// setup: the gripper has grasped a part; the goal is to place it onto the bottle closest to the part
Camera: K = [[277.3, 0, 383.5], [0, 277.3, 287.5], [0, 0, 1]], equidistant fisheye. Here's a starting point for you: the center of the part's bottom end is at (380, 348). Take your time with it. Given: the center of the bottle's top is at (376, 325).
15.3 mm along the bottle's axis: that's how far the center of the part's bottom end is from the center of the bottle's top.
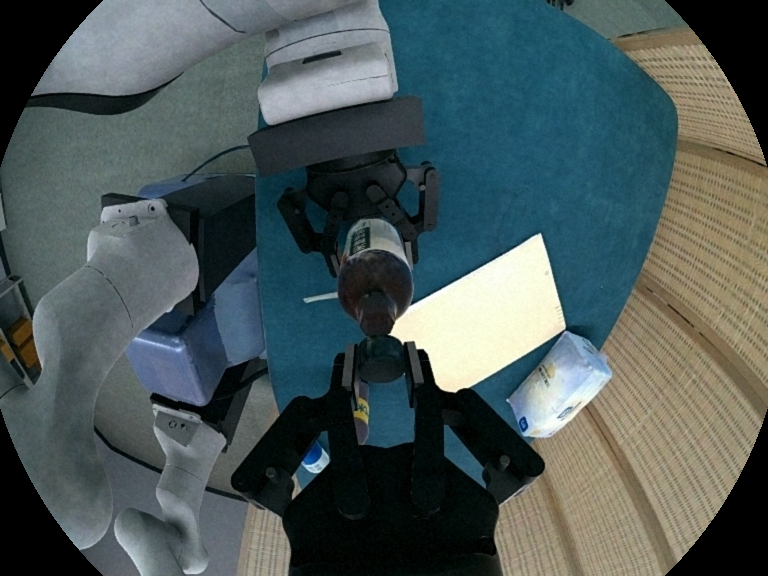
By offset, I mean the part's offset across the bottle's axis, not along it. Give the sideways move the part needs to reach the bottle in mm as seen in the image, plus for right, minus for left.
-1.7 mm

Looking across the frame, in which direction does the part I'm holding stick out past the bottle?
To the right.

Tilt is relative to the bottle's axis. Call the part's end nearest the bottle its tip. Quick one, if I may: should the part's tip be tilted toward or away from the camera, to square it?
Away

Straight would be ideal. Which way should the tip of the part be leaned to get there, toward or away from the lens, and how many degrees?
Away from the lens, 10°

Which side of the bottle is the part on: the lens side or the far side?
the far side

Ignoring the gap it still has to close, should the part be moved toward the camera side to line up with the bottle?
Yes

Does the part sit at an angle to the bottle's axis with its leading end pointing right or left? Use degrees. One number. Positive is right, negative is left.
0

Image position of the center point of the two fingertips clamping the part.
(381, 360)

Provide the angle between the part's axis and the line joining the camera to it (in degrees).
52 deg

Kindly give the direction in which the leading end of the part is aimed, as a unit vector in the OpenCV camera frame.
[-0.06, -0.63, 0.77]

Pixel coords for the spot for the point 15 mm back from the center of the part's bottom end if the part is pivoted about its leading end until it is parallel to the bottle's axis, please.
(381, 364)

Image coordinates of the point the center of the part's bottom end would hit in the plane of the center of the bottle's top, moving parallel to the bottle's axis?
(379, 334)

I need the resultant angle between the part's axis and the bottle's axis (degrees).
10 deg
